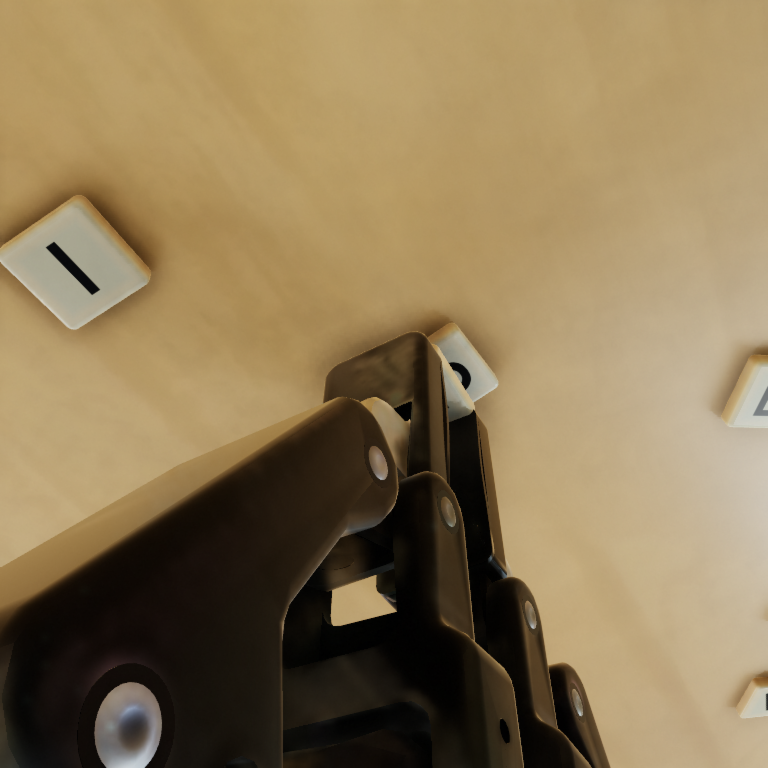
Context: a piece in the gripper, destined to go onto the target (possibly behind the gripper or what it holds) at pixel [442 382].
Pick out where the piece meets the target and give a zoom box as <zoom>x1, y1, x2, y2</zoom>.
<zoom>210, 180, 570, 540</zoom>
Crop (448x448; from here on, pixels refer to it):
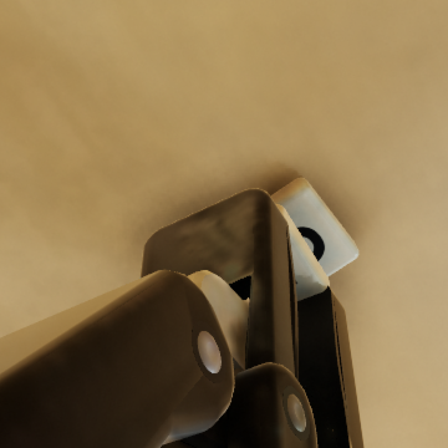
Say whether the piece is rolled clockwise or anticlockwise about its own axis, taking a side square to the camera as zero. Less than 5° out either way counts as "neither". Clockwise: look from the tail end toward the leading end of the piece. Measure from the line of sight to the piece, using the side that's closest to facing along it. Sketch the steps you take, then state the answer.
Across its leading end, its midline runs from (202, 278) to (307, 241)
Square to the camera, that would run from (195, 257) to (312, 263)
So it's rolled about 30° anticlockwise
So: anticlockwise
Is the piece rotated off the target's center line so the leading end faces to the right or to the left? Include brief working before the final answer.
Leading end at (253, 260)
10 mm back along its center line: (251, 304)
If it were straight, that would be at (265, 297)
The difference has a component of 15.9 px to the left
At about 6.62 px/mm, that's 15.9 / 6.62 = 2.4 mm
Its tail end leans asin(2.4 / 10) = 14° that way, so its leading end points to the right
So: right
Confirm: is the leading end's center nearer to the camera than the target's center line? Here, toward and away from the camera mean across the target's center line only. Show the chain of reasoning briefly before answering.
Leading end at (253, 260), target at (289, 252)
Gap along the axis ≈ 7.2 mm
Pushed straight on, it lands at (245, 236)
Its miss has a component of 30.0 px nearer to the camera
Scale that way ≈ 4.85 px/mm
Offset = 30.0 / 4.85 = 6.2 mm
So: yes
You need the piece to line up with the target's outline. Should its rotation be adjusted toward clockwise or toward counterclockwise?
It should be adjusted toward counterclockwise.
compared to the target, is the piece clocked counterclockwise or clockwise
clockwise
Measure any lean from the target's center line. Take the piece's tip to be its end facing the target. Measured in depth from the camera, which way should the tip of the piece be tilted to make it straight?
Away from the camera
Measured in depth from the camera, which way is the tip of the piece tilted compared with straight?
Toward the camera
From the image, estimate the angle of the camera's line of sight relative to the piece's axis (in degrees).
42°
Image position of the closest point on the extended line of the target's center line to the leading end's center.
(299, 276)
